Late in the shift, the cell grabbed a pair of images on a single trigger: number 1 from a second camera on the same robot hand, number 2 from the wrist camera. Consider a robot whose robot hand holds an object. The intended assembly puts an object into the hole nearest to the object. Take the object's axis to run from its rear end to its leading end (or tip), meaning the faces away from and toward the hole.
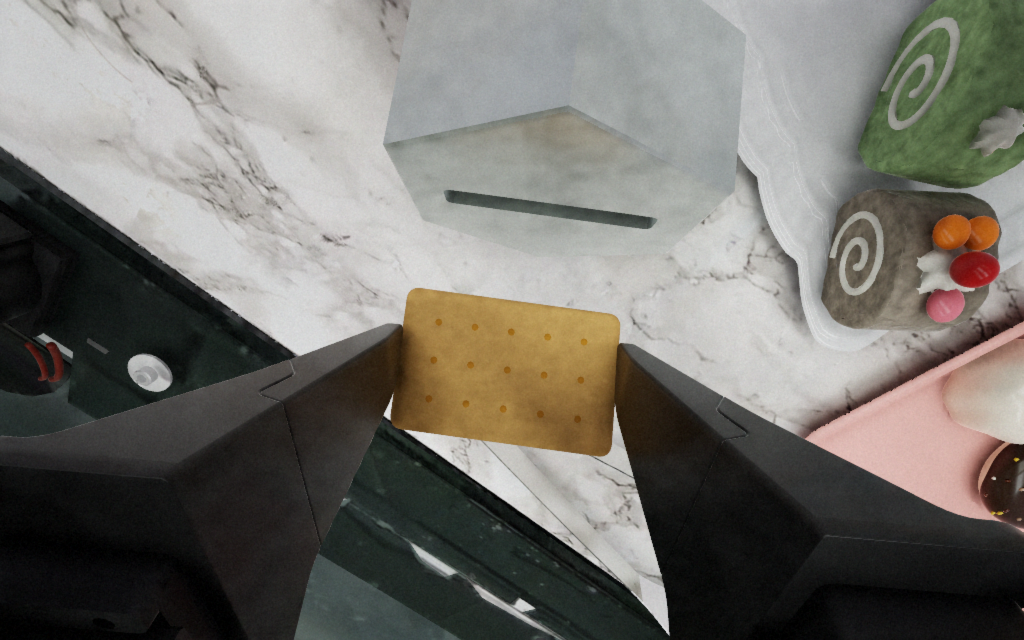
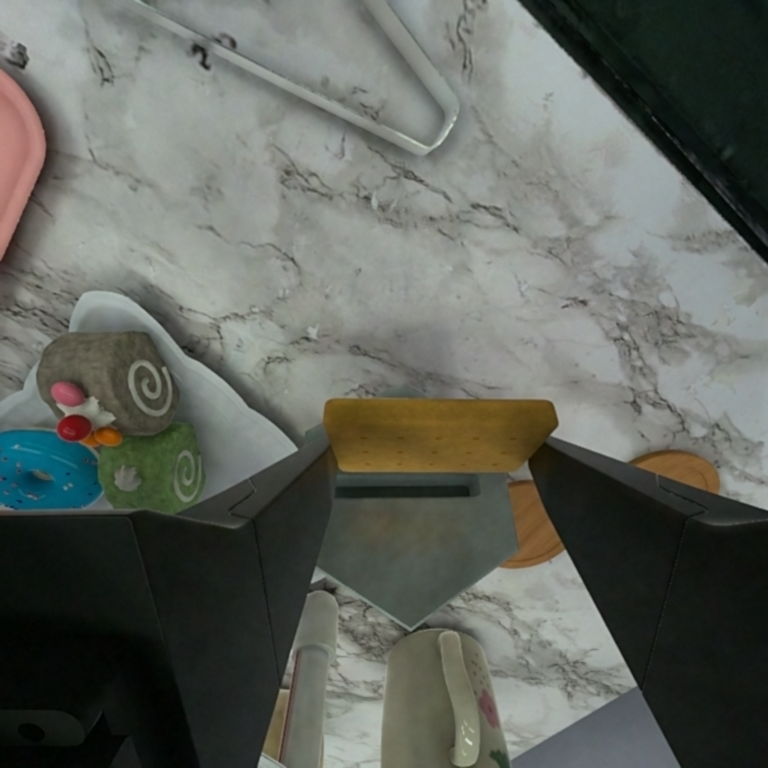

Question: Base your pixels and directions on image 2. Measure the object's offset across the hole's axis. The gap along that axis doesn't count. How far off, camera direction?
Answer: 2.3 mm too far from the camera.

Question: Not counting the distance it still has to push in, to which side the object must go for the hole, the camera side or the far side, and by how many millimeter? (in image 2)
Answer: To the camera side, 2.3 mm.

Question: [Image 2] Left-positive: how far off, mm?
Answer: -5.3 mm
